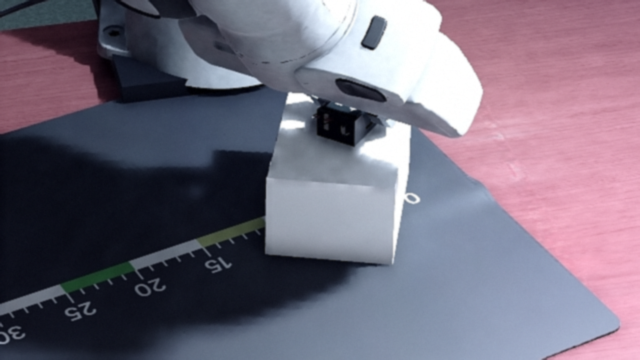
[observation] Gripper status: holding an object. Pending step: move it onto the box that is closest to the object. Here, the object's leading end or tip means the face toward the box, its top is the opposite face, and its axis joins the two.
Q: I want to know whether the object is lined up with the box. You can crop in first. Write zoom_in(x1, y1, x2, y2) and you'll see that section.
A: zoom_in(150, 0, 460, 310)
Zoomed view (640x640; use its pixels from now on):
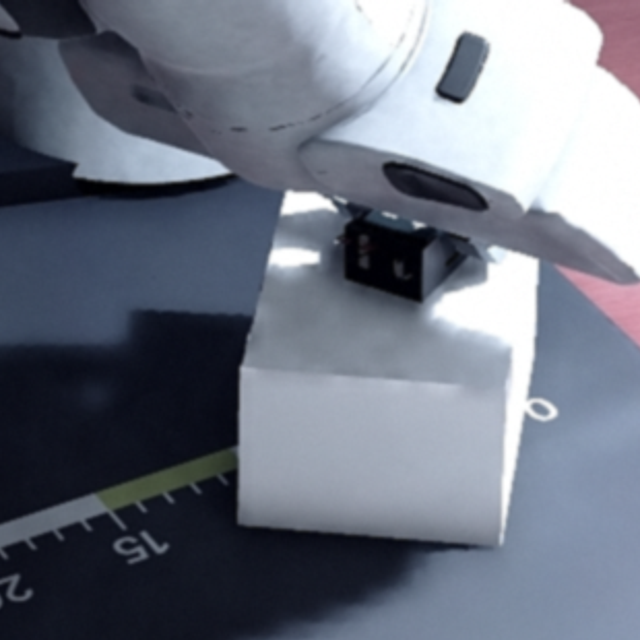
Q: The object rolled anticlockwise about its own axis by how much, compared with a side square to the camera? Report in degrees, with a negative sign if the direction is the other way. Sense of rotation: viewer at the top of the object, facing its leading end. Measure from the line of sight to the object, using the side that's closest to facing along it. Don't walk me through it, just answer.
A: -29
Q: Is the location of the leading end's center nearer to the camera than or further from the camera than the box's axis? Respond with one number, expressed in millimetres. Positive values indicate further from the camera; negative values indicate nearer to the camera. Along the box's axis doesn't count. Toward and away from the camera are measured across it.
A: +15.9
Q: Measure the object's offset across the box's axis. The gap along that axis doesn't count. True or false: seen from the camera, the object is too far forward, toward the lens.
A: False
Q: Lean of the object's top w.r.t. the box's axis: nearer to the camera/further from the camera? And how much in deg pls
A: 1° further
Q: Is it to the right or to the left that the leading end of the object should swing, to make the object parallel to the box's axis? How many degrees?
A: 0°
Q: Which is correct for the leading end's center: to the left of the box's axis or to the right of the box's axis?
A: right
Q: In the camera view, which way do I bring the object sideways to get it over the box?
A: To the left
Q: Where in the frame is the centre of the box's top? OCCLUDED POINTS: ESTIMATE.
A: (393, 282)
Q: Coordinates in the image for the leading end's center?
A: (424, 250)
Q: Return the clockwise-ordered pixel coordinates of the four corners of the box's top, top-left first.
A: (285, 181), (541, 200), (507, 390), (238, 368)
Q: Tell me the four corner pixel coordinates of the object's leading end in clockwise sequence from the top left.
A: (343, 279), (427, 198), (503, 222), (422, 304)
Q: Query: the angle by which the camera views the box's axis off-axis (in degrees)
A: 55
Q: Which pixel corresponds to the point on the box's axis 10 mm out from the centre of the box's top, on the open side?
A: (393, 257)
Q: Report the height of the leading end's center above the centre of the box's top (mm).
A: 1.9
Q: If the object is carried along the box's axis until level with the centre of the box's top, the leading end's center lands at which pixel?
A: (424, 255)
